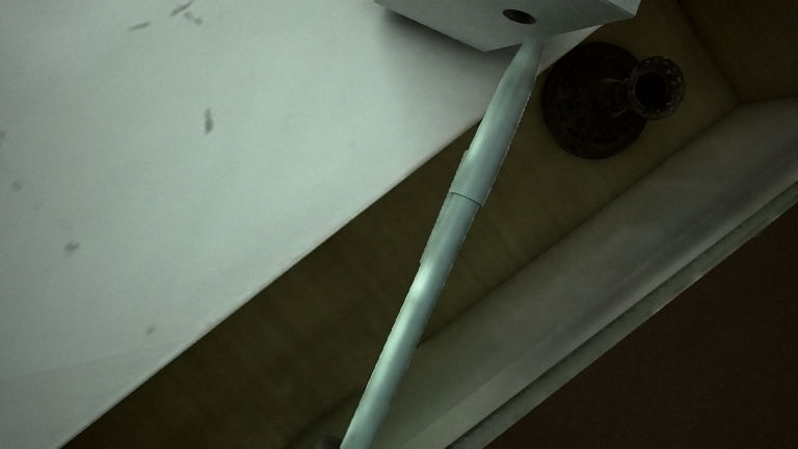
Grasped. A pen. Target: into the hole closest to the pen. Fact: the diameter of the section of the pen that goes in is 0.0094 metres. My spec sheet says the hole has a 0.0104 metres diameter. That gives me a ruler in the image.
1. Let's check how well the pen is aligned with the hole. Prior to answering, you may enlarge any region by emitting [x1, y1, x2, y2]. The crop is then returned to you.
[440, 0, 620, 180]
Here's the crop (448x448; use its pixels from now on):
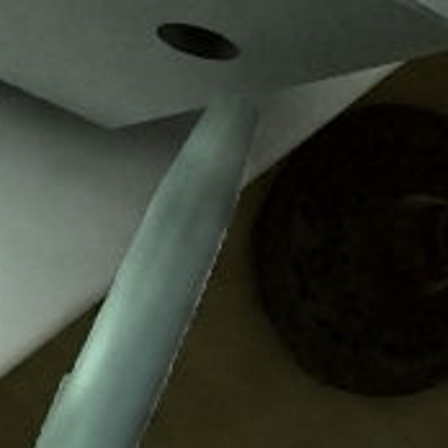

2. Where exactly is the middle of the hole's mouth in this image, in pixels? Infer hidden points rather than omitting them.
(197, 42)

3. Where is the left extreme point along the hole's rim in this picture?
(155, 29)

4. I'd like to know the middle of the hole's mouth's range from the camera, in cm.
18.5 cm

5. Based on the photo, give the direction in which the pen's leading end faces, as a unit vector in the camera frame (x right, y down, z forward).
[0.41, -0.91, 0.08]

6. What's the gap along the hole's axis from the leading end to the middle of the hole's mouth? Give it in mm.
7 mm

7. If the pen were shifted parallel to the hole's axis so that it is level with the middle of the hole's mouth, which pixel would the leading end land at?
(255, 51)

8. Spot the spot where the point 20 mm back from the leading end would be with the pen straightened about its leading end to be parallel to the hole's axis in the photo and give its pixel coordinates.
(181, 270)

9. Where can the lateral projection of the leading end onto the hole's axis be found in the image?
(179, 95)

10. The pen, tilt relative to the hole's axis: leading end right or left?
right

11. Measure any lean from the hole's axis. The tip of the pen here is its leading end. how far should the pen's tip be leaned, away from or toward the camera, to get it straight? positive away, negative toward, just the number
-9°

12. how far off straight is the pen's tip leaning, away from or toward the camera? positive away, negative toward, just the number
+9°

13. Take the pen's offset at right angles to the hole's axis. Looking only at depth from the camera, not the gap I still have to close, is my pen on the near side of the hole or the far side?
It's on the near side.

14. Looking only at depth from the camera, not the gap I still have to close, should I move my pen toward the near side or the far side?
Toward the far side.

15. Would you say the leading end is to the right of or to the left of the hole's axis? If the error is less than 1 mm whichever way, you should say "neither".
right

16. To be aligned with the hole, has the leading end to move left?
yes
